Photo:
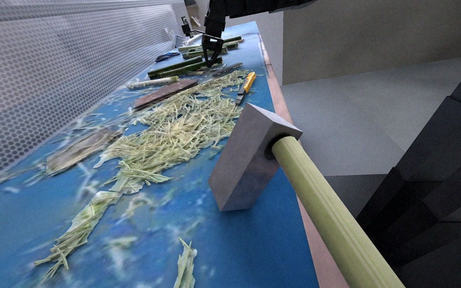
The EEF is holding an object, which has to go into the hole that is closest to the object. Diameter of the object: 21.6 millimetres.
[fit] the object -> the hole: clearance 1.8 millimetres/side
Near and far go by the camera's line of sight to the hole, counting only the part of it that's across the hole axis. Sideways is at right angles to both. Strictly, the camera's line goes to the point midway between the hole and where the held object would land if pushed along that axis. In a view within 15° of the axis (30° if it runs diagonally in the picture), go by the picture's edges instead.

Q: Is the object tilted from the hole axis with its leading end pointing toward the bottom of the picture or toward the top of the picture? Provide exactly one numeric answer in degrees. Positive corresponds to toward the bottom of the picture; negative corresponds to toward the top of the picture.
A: -15
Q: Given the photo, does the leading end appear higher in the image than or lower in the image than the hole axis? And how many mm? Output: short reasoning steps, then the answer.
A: Leading end at (283, 145), hole at (278, 146)
Gap along the axis ≈ 3.2 mm
Pushed straight in, it lands at (281, 143)
Its miss has a component of 4.6 px toward the top of the picture
Scale that way ≈ 1.19 px/mm
Offset = 4.6 / 1.19 = 3.9 mm
Answer: higher, 3.9 mm
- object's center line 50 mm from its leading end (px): (320, 202)
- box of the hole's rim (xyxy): [265, 134, 289, 158]
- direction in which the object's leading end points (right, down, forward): [-0.27, -0.73, 0.64]
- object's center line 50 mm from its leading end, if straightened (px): (337, 190)
